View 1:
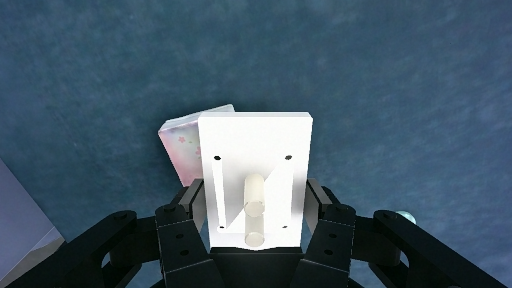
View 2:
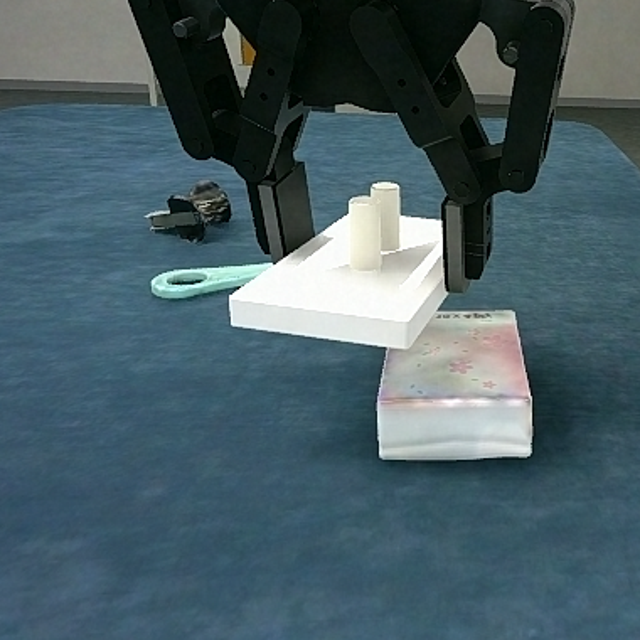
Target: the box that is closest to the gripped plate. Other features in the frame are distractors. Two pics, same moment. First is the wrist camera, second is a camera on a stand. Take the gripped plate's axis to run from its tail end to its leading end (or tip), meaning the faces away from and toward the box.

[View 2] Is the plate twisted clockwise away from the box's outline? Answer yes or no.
Yes
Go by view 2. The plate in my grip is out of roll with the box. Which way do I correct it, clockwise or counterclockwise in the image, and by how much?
Counterclockwise, by 16°.
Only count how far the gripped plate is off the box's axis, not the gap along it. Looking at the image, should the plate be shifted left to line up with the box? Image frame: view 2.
No
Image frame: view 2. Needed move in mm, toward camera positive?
9.0 mm
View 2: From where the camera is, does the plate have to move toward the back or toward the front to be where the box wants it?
front
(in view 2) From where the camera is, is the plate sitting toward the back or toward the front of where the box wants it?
back
